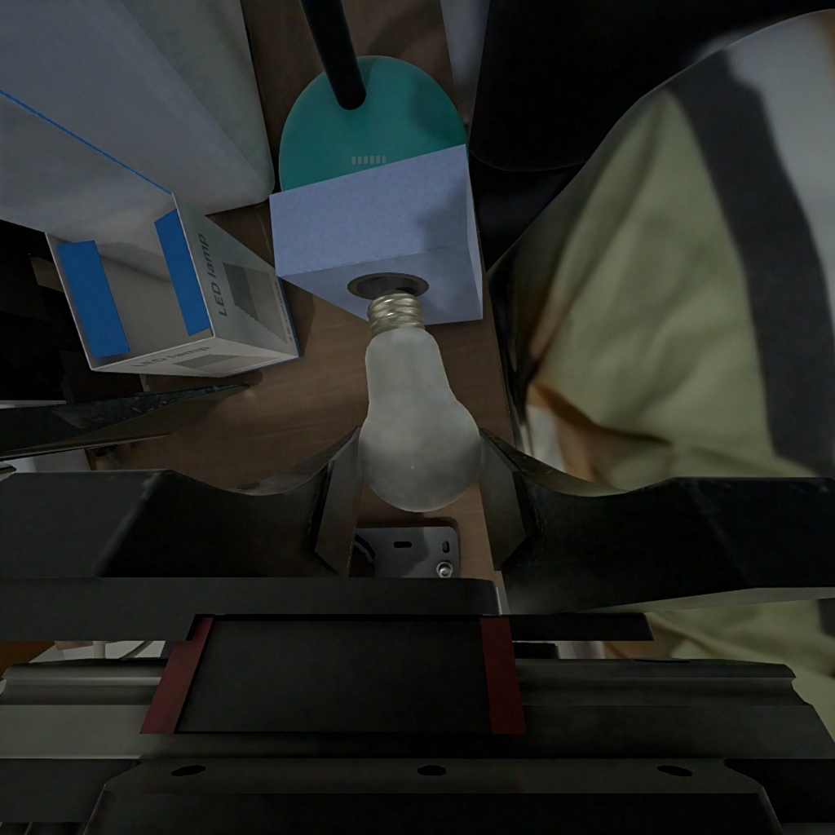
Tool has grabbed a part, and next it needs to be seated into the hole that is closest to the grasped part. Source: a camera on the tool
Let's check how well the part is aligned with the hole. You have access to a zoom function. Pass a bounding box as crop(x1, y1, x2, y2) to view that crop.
crop(240, 180, 530, 470)
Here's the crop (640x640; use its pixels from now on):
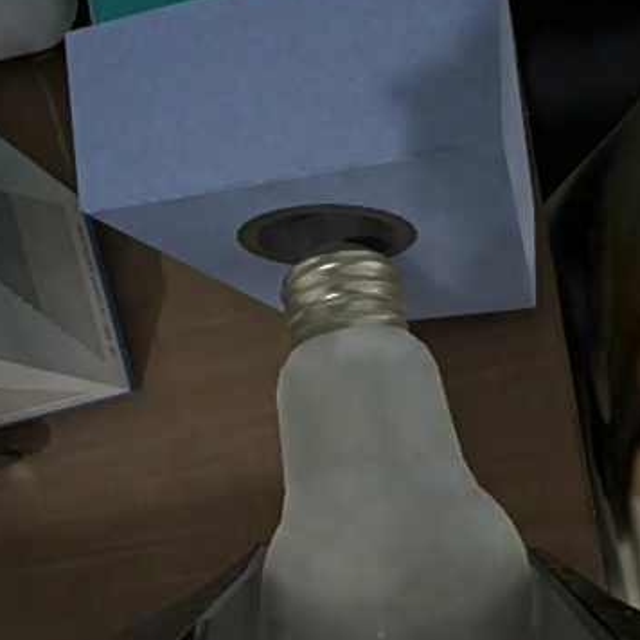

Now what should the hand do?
Swing the part's rear end 8° left and 8° away from the camera, pivoting on its leading end. Move the part 2 mm towards the camera. Then slide it straight in.

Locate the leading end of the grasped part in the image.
(332, 251)

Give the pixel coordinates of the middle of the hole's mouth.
(328, 239)

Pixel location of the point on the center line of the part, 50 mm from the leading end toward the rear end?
(375, 477)

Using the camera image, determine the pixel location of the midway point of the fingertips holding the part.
(396, 543)

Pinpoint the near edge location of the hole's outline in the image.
(326, 211)

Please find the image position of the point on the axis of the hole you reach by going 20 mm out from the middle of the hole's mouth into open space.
(332, 335)

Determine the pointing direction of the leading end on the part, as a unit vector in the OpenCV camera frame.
[-0.18, -0.98, 0.02]

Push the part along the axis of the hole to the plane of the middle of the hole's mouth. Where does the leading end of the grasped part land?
(332, 242)
